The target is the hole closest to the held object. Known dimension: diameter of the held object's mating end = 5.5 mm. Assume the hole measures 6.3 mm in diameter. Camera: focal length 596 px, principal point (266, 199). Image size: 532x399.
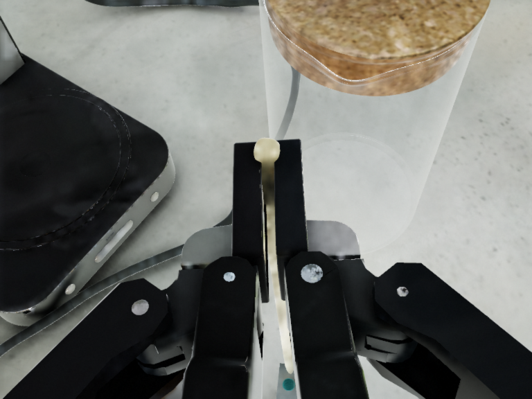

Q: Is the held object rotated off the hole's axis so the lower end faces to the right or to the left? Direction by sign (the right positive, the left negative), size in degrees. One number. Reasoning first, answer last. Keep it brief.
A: Lower end at (290, 371)
50 mm back along its center line: (287, 346)
If it were straight, that would be at (289, 345)
The difference has a component of 1.8 px to the left
At about 2.01 px/mm, that's 1.8 / 2.01 = 0.9 mm
Its top leans asin(0.9 / 50) = 1° that way, so its lower end points to the right
=> 1

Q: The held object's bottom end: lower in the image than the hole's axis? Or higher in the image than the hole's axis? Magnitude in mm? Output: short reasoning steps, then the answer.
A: Lower end at (290, 371), hole at (288, 384)
Gap along the axis ≈ 3.0 mm
Pushed straight in, it lands at (290, 373)
Its miss has a component of 11.4 px toward the top of the picture
Scale that way ≈ 1.77 px/mm
Offset = 11.4 / 1.77 = 6.4 mm
=> higher, 6.4 mm

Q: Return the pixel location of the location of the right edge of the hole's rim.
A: (294, 384)

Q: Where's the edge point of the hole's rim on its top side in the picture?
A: (288, 378)

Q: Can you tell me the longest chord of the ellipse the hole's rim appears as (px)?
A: 12 px

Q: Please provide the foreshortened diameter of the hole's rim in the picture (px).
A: 11 px

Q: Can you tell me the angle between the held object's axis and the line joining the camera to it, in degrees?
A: 14 degrees

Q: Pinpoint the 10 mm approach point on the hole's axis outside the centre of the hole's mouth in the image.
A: (288, 380)

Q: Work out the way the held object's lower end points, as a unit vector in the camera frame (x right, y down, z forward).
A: [0.06, 0.50, 0.86]
